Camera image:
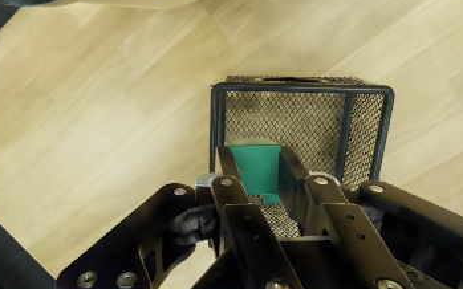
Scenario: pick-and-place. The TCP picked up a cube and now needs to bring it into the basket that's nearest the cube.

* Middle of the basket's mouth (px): (290, 178)
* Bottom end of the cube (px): (245, 160)
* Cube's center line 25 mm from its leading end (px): (254, 170)
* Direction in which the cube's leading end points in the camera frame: [-0.03, -0.18, 0.98]
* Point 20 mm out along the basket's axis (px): (296, 192)
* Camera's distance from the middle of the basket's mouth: 20.8 cm
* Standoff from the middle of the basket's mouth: 10.6 mm
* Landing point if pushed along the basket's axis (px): (245, 154)
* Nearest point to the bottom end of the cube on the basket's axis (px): (293, 185)
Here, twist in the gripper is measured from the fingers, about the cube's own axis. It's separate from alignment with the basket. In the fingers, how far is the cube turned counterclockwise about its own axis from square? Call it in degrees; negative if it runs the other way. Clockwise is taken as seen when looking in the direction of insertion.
0
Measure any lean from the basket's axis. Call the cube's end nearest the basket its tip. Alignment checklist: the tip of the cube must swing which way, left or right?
right
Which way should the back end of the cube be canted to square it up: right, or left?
It should be canted left.
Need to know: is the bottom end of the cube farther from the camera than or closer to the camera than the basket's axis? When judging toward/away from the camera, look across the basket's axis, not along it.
Closer
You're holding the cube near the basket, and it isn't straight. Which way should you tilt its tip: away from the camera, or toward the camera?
toward
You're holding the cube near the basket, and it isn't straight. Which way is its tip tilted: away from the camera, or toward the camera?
away
